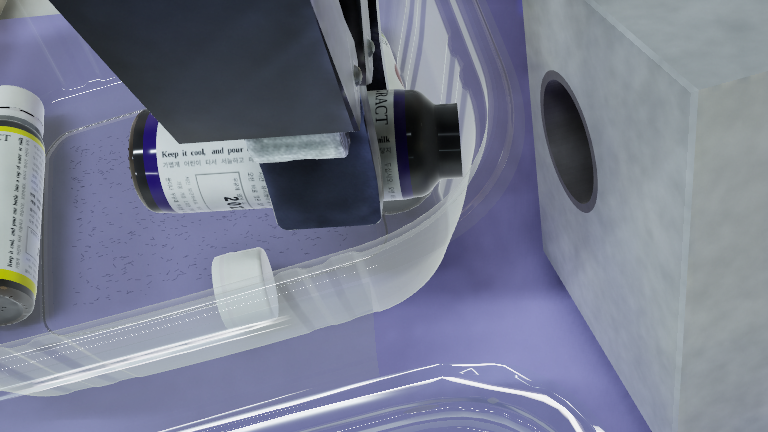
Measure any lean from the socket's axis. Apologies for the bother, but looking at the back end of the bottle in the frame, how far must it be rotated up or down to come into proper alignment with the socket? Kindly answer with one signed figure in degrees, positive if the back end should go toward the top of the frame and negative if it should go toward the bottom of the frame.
-12°
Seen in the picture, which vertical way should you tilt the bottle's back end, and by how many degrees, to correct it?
Down, 12°
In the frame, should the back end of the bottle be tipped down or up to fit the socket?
down
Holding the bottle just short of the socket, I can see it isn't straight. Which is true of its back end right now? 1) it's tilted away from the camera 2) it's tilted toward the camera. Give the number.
1
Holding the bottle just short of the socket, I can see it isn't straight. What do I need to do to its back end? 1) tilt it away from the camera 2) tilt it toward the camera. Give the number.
2
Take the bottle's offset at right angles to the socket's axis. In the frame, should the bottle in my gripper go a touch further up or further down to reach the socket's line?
down
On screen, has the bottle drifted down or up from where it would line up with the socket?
Up
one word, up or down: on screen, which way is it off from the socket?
up
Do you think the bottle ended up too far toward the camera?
Yes
